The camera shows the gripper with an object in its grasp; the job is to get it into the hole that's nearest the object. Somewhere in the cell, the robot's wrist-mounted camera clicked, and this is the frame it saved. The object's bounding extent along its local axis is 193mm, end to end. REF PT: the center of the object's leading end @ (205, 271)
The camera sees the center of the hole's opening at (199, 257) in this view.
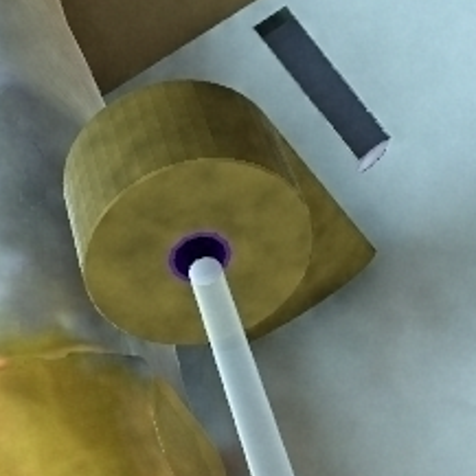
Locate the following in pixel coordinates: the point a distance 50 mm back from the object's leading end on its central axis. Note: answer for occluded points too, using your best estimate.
(264, 448)

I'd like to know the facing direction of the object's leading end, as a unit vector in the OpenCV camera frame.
[-0.17, -0.51, 0.84]

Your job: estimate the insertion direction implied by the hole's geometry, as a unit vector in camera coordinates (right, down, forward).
[-0.20, -0.61, 0.77]

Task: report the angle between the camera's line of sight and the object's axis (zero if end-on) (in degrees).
34°

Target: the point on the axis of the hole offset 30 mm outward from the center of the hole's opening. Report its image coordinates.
(235, 368)

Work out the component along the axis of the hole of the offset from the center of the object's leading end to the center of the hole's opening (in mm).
8.4 mm

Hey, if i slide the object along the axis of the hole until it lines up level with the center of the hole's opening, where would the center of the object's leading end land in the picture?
(196, 242)

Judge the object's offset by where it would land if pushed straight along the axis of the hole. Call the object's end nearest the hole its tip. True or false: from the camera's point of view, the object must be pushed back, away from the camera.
True

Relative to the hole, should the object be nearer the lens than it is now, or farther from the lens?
Farther

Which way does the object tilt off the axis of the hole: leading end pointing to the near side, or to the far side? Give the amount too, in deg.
Far side, 7°

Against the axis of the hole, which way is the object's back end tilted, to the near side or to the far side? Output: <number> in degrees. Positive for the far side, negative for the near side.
-7
